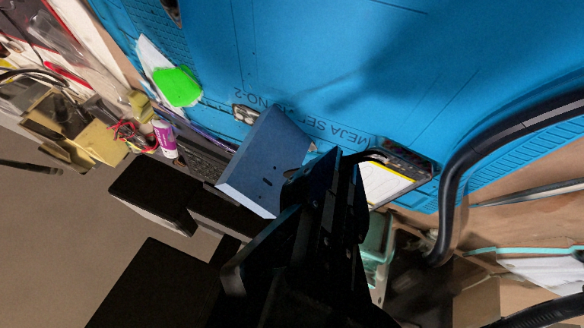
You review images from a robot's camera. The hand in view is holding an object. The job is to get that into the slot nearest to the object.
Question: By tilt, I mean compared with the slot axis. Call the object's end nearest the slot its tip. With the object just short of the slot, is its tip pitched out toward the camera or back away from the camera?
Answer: Back away from the camera

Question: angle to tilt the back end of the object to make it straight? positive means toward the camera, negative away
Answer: -4.9°

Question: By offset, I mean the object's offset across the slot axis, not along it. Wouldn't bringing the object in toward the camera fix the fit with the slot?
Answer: Yes

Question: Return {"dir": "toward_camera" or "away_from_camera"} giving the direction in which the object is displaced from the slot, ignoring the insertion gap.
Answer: {"dir": "away_from_camera"}
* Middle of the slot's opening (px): [267, 182]
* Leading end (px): [284, 175]
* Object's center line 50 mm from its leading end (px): [318, 167]
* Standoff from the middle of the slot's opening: 27 mm
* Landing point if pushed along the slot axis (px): [269, 179]
